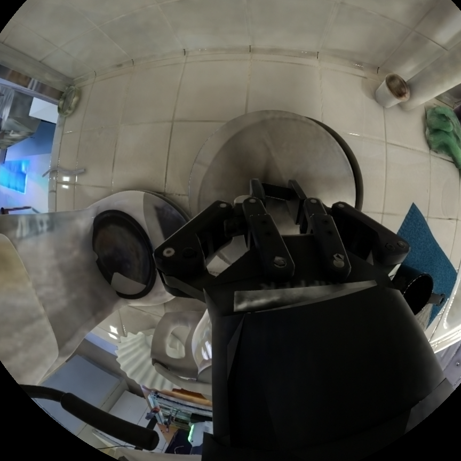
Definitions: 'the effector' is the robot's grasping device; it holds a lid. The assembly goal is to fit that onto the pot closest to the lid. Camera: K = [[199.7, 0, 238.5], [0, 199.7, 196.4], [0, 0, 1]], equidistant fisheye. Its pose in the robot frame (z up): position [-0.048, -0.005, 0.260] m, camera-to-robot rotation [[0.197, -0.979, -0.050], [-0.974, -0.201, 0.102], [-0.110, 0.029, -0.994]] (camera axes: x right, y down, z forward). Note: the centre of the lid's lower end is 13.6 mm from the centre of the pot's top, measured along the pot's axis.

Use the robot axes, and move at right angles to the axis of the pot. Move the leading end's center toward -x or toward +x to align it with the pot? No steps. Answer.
+x
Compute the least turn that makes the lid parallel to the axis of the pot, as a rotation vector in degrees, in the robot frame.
[1, -2, 0]
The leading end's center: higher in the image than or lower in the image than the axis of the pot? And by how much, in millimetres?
lower, 0.7 mm
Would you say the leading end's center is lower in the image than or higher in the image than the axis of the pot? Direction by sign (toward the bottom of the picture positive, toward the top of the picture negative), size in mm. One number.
+0.7
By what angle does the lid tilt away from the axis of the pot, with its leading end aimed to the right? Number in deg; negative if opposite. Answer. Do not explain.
+1
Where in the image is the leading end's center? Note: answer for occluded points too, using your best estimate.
(273, 192)
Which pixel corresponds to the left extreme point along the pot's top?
(212, 192)
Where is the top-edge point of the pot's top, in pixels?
(290, 114)
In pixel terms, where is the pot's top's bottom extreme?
(290, 269)
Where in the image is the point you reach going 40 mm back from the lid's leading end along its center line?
(276, 191)
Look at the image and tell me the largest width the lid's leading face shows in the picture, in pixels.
168 px
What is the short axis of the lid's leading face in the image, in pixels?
164 px
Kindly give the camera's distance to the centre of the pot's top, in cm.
21.4 cm
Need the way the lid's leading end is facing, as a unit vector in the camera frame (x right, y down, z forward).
[0.12, 0.00, 0.99]
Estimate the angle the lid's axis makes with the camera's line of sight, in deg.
3°
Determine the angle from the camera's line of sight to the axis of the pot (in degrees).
9°
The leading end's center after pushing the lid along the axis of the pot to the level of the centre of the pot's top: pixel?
(272, 192)
